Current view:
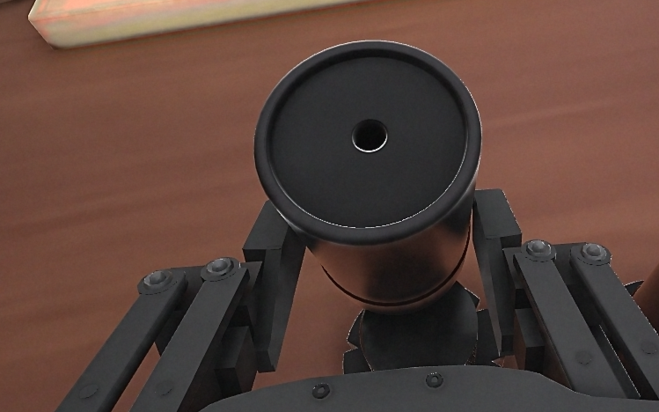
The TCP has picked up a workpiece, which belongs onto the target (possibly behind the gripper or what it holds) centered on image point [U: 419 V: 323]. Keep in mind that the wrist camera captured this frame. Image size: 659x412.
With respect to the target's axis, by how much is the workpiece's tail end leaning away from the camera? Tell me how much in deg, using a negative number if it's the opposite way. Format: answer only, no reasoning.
-13
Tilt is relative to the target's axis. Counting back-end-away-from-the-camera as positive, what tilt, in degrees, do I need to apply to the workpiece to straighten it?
13 degrees
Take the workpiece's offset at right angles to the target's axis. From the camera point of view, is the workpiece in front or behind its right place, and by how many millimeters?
Behind, 22.8 mm
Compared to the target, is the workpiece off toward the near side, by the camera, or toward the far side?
Toward the far side, 22.8 mm.
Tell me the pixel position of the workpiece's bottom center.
(396, 242)
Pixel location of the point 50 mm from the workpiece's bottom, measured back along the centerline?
(381, 183)
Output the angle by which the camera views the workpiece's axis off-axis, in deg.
15 degrees
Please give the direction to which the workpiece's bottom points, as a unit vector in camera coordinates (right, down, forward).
[-0.02, 0.43, 0.90]
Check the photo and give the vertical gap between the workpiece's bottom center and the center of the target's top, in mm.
9.7 mm
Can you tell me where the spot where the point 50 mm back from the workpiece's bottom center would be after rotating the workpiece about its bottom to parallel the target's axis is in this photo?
(375, 139)
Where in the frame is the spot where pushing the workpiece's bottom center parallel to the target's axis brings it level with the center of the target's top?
(399, 256)
